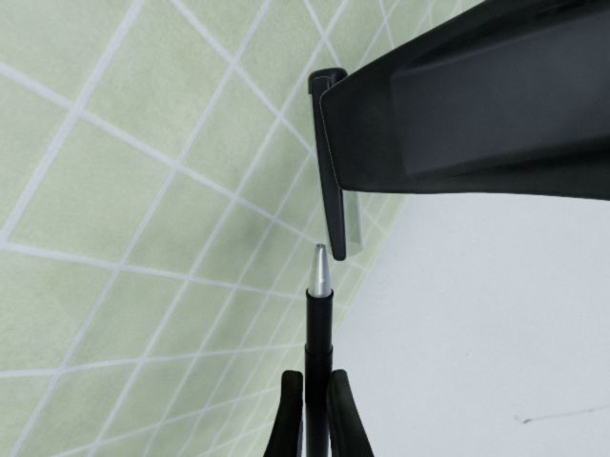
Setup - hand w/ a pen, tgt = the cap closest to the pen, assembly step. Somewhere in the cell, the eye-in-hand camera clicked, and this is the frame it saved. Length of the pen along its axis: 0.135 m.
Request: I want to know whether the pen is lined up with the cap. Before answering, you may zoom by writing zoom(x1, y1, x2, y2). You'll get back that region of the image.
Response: zoom(240, 220, 380, 360)
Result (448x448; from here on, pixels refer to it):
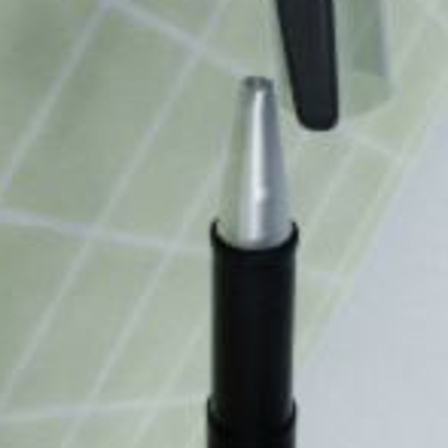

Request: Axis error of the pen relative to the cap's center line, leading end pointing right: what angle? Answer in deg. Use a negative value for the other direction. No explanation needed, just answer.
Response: 8

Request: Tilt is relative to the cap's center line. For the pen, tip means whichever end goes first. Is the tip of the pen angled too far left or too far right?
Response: Too far right
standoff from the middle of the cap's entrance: 0.5 mm

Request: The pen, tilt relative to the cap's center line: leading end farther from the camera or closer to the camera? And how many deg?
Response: 1° closer
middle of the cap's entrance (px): (335, 93)

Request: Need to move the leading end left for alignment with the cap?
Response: no

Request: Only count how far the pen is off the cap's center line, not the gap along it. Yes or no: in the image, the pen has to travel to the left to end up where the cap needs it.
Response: No
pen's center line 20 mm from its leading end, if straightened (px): (281, 271)

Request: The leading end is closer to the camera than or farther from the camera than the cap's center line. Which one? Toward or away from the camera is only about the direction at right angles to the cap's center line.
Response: farther
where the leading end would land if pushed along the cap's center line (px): (255, 76)
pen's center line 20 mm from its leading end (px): (253, 270)
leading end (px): (256, 82)
